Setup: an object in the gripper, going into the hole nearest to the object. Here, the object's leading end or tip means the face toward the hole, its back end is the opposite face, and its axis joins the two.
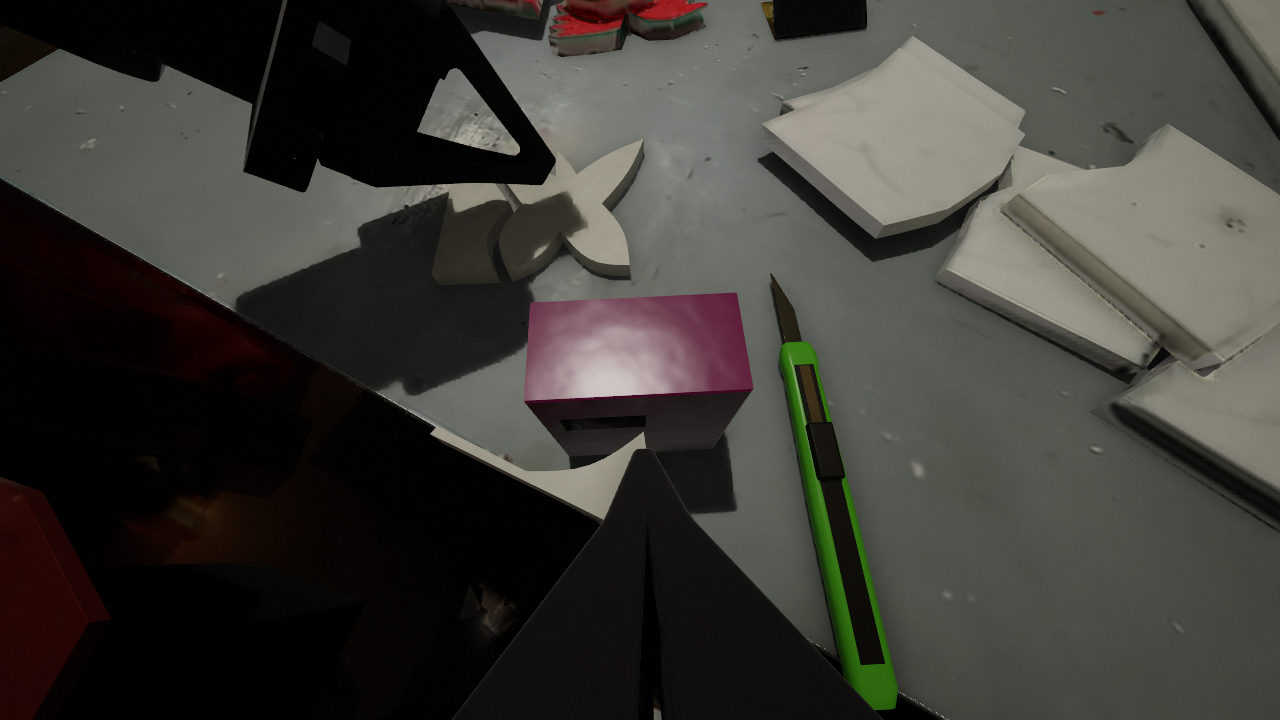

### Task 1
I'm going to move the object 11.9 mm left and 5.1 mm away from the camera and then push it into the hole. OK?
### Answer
No. Tilt the object's back end 28° right and 4° away from the camera, pivoting on its leading end. Then make that move, and guide it straight in.
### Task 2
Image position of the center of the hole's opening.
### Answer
[604, 423]
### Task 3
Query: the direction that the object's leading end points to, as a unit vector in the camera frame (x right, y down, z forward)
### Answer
[0.42, -0.80, 0.44]
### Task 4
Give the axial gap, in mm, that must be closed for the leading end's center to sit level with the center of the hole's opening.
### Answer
6.0 mm
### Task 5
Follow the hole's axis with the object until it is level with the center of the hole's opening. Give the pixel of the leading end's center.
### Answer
[642, 417]
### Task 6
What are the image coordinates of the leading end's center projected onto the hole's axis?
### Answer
[604, 442]
